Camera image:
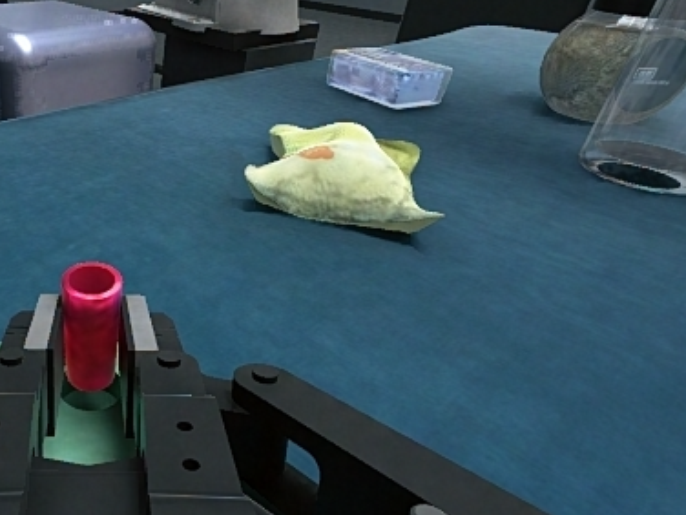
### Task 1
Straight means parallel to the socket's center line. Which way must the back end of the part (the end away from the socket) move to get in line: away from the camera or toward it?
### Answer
Away from the camera

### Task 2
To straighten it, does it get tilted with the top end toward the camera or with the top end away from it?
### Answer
Top away

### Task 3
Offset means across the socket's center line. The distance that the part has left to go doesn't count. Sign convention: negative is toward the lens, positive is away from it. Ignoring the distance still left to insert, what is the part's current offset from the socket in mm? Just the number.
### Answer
2.8
